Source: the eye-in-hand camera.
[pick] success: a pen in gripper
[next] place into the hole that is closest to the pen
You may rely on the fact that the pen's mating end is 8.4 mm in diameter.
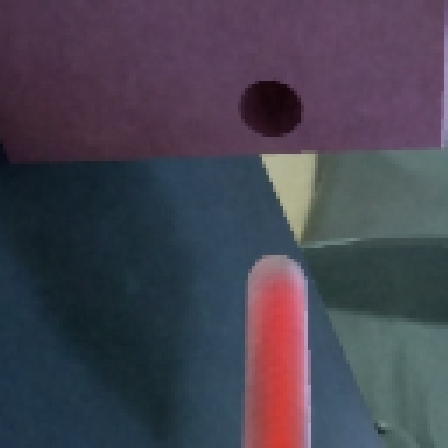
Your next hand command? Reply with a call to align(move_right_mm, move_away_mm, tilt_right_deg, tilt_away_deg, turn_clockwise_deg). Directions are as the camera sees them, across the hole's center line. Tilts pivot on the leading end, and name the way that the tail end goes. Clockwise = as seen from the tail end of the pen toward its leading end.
align(-2.9, 2.8, -4, 1, 0)

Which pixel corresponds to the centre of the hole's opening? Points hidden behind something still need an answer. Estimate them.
(271,109)

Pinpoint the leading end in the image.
(277,270)

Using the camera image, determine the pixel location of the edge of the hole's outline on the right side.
(303,113)

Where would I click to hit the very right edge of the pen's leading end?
(305,272)

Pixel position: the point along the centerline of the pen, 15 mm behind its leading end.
(276,363)

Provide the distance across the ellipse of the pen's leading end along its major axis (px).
56

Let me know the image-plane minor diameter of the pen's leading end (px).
41

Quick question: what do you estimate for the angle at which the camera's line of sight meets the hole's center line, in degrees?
41

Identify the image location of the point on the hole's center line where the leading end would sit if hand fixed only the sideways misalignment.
(254,282)

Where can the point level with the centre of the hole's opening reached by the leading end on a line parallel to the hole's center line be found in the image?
(292,95)
